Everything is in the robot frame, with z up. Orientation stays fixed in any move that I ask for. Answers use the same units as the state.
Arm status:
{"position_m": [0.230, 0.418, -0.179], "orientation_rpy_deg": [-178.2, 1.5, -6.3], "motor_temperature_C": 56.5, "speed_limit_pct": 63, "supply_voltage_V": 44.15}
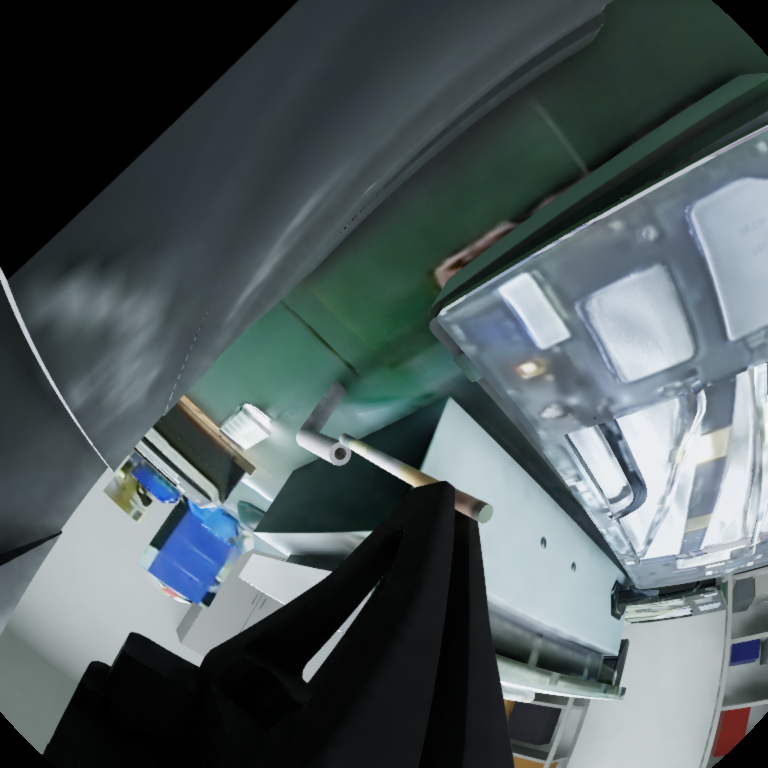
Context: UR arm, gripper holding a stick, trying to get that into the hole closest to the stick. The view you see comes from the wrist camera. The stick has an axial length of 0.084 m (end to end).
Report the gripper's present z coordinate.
-0.179

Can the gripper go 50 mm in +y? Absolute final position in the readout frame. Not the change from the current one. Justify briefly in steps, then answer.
Now at [0.230, 0.418, -0.179]
Move by [0.000, 0.050, 0.000]
x: 0.230 + 0.000 = 0.230
y: 0.418 + 0.050 = 0.468
z: -0.179 + 0.000 = -0.179
Answer: [0.230, 0.468, -0.179]
